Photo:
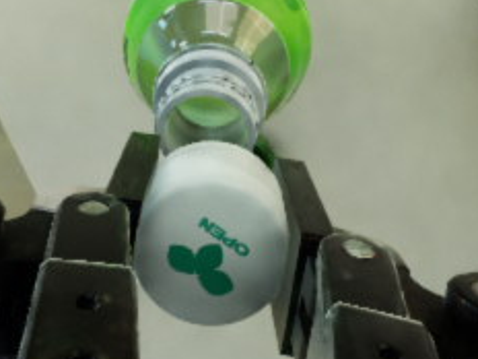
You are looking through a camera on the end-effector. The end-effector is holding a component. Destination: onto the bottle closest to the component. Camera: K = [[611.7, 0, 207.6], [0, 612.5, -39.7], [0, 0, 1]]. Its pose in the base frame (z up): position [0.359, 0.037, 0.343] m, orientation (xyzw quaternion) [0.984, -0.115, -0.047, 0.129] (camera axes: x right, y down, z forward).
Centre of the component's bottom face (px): (212, 206)
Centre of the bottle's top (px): (205, 134)
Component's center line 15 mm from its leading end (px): (210, 248)
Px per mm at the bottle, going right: 4.0
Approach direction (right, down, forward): [0.06, -0.26, 0.96]
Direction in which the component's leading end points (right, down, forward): [0.02, -0.12, 0.99]
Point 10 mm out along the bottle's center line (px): (202, 157)
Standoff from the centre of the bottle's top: 27 mm
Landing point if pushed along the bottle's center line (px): (218, 137)
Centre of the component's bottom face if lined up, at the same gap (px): (197, 202)
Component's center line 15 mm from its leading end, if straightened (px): (207, 259)
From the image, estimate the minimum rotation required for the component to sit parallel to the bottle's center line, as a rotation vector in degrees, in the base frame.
[8, -4, 0]
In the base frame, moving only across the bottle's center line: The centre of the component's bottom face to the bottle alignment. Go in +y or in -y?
+y
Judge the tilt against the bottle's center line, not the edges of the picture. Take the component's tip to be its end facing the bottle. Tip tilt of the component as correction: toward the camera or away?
As correction, the tip should be tilted 9° toward the camera.
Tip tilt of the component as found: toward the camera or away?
As found, the tip is tilted 9° away from the camera.
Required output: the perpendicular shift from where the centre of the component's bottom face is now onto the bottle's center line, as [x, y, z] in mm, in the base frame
[-2.9, 1.6, 0.0]
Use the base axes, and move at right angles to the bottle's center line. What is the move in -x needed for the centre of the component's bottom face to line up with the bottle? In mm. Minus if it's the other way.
3
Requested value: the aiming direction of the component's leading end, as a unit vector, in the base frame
[-0.07, -0.14, -0.99]
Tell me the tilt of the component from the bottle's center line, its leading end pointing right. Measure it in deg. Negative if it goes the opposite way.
-1
